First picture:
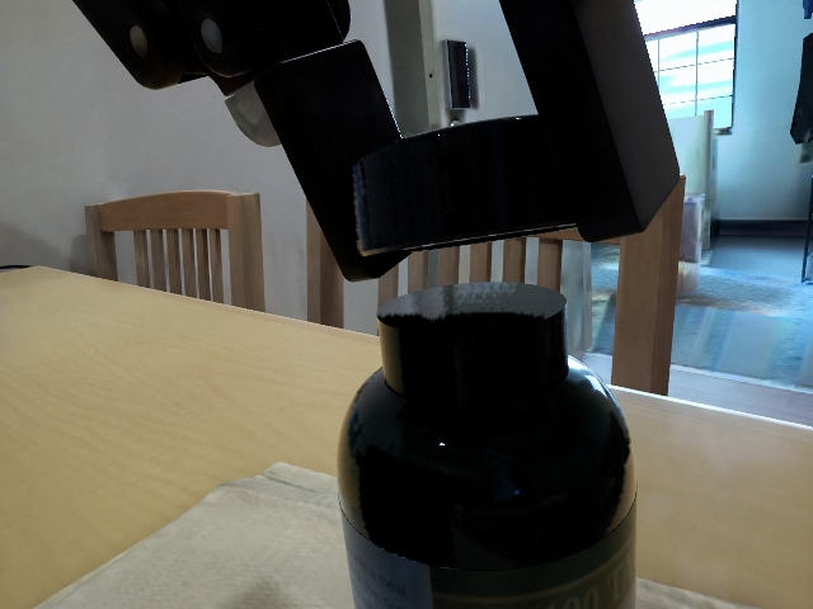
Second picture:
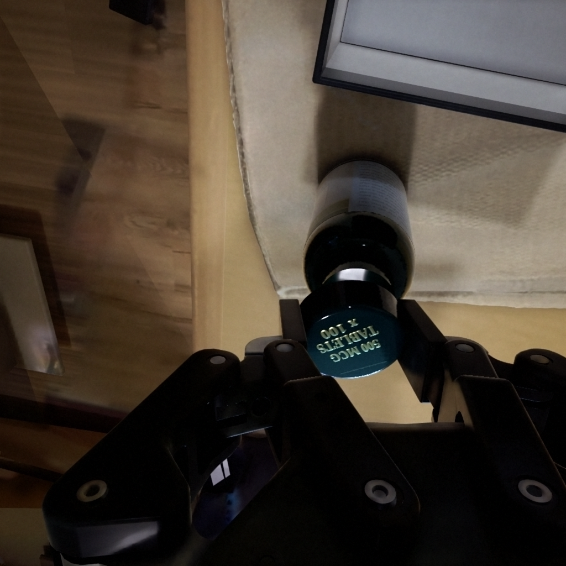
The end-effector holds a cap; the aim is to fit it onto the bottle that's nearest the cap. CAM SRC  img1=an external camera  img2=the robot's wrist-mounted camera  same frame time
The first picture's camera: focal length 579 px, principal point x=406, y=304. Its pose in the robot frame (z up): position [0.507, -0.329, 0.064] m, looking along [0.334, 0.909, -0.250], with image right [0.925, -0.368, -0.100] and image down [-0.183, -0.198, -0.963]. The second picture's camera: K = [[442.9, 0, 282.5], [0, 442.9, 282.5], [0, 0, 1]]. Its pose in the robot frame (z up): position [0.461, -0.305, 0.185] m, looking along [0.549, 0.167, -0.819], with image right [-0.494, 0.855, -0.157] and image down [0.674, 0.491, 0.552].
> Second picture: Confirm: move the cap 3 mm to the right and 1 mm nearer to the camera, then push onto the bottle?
Not yet. Swing the cap's rear end 8.2° to the left and 7.3° nearer to the camera, pivoting on its leading end. Then make that move, and push it straight on.
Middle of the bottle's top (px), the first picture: x=469, y=303
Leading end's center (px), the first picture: x=485, y=239
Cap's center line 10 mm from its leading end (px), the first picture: x=476, y=175
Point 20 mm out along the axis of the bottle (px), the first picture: x=459, y=178
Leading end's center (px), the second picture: x=347, y=318
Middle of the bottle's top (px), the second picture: x=356, y=301
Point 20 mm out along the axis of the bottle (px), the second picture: x=355, y=333
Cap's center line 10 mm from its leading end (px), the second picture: x=350, y=338
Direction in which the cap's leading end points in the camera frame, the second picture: [0.01, -0.65, 0.76]
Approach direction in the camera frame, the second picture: [0.16, -0.55, 0.82]
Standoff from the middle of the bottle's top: 10 mm
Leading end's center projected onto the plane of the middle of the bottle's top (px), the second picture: x=348, y=302
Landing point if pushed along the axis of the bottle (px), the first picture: x=489, y=303
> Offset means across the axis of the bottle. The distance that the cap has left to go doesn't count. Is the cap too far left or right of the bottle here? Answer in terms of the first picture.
right
